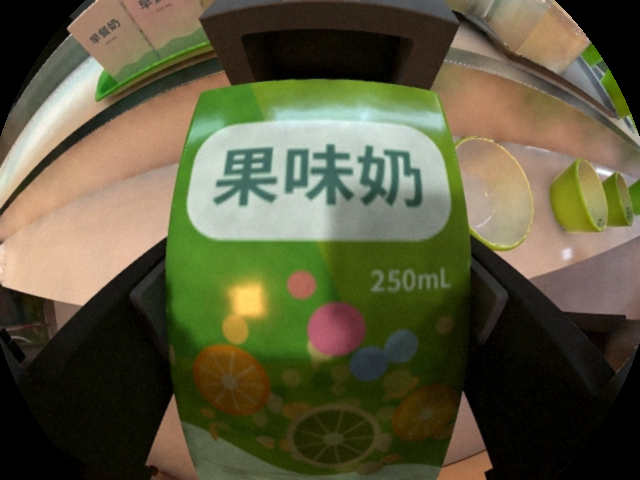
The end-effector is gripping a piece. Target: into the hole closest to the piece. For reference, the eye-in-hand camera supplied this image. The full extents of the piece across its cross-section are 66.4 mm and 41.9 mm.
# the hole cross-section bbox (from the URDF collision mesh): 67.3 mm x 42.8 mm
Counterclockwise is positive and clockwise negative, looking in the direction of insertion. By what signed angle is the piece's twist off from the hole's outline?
-3°

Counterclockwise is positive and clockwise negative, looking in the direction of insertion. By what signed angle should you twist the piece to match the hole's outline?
+3°

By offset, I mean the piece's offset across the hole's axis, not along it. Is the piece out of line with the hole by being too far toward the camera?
Yes

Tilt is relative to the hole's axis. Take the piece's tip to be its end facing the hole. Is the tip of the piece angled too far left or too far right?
Too far left
